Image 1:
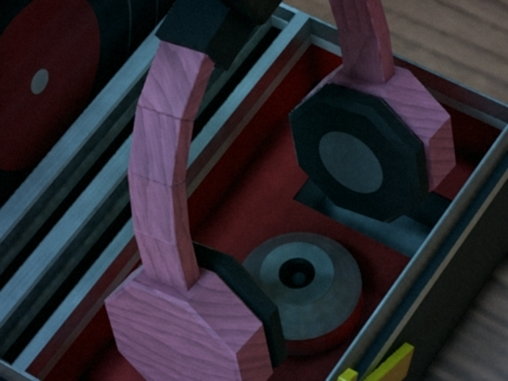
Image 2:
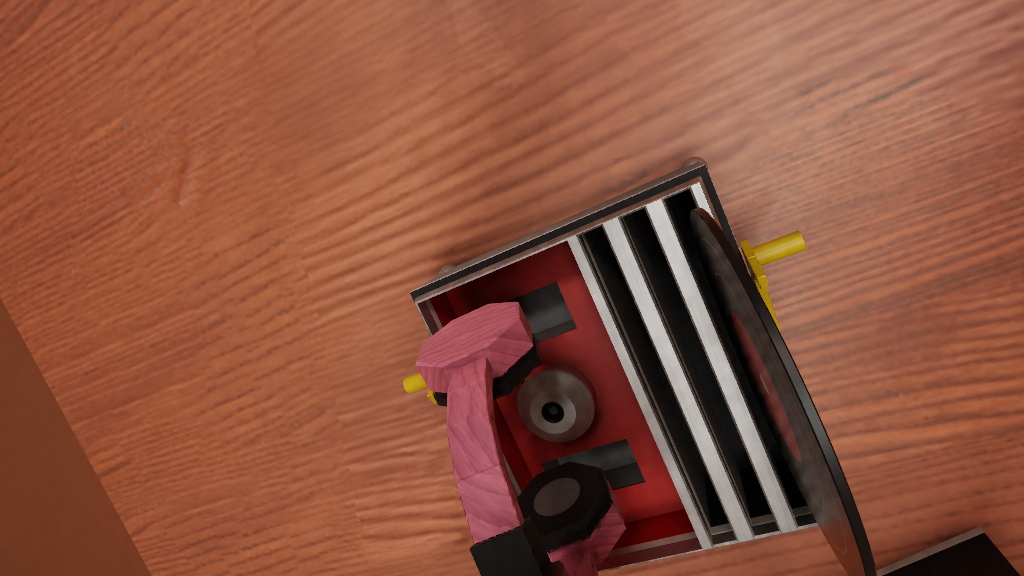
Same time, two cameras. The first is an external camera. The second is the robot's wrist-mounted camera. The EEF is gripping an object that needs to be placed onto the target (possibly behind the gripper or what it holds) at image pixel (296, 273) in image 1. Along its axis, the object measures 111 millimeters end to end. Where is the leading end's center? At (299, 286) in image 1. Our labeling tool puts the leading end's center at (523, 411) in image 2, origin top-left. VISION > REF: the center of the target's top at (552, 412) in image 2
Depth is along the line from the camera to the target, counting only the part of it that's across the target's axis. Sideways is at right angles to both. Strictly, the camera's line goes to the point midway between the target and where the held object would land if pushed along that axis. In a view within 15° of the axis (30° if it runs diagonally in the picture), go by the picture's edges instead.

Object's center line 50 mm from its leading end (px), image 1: (273, 152)
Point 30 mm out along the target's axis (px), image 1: (290, 217)
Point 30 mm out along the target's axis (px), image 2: (540, 444)
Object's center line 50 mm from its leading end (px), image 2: (528, 481)
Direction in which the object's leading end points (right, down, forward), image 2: [-0.01, -0.31, 0.95]
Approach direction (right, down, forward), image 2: [0.25, -0.24, 0.94]
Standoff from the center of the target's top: 12.5 mm
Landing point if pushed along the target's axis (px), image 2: (529, 399)
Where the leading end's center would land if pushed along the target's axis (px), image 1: (302, 308)
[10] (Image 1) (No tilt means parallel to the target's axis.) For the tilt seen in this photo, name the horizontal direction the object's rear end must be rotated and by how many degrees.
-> Right, 3°
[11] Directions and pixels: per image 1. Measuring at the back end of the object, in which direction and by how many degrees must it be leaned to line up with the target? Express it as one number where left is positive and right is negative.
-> -3°
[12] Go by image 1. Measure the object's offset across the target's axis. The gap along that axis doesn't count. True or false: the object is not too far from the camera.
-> True
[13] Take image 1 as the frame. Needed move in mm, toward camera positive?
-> -12.4 mm
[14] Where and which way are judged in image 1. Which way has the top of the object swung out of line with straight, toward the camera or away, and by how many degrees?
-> Away from the camera, 15°
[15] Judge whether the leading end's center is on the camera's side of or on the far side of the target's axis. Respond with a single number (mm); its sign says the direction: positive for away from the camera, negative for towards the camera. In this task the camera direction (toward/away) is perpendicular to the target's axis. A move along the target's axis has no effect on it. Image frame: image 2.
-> -0.8
